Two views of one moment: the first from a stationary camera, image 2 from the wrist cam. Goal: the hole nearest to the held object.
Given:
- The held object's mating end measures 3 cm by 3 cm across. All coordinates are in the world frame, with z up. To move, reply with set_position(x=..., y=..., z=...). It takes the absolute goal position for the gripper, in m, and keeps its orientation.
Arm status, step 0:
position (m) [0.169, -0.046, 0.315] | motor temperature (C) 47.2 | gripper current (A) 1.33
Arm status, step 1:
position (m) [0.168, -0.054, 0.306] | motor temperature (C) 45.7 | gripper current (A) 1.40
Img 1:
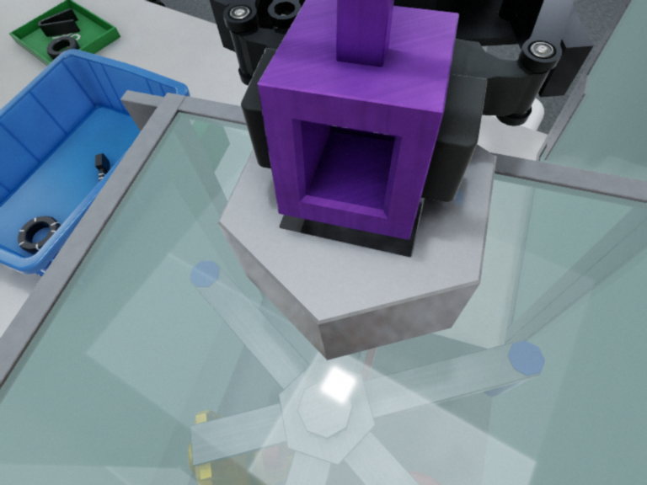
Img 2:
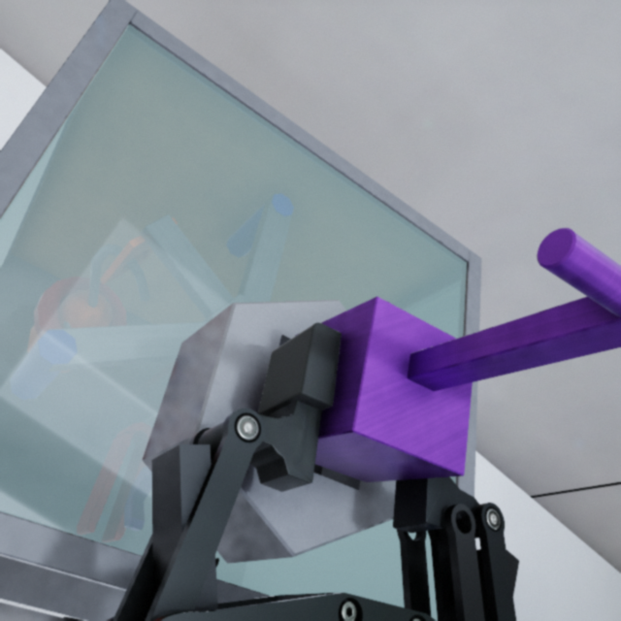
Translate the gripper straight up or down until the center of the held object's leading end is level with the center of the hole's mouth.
set_position(x=0.168, y=-0.054, z=0.302)
